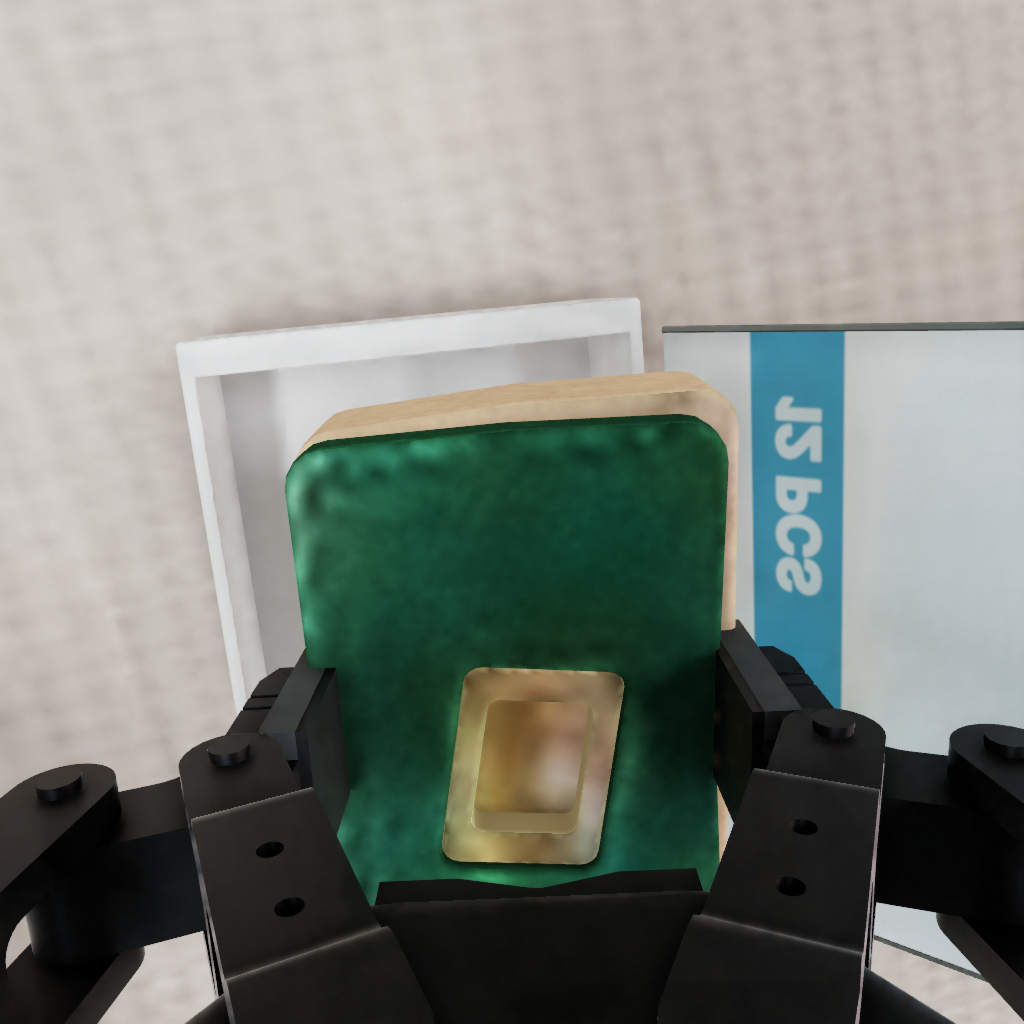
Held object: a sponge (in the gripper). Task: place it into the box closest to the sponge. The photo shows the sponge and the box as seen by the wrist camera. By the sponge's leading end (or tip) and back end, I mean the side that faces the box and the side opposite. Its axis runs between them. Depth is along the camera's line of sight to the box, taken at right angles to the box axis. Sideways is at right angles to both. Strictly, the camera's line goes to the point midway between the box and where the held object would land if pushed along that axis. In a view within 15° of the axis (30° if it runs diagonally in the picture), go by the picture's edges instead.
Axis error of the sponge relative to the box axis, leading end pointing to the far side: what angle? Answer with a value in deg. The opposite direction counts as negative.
0
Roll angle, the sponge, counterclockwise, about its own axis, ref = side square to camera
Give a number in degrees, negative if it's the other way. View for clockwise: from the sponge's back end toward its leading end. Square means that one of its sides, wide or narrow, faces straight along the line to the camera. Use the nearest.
1
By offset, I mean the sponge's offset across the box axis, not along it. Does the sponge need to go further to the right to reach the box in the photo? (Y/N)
N
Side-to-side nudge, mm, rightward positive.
-10.5 mm
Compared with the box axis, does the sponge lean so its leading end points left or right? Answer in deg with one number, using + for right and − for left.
11
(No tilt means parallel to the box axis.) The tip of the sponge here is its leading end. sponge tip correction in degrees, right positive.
-11
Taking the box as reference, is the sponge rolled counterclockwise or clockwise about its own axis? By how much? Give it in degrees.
1° clockwise
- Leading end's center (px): (521, 677)
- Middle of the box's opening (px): (453, 650)
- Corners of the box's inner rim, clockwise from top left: (195, 375), (637, 336), (660, 870), (284, 940)
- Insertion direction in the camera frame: [-0.18, -0.22, 0.96]
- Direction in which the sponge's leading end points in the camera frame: [-0.01, -0.29, 0.96]
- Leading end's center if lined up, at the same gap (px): (466, 688)
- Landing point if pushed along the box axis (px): (503, 640)
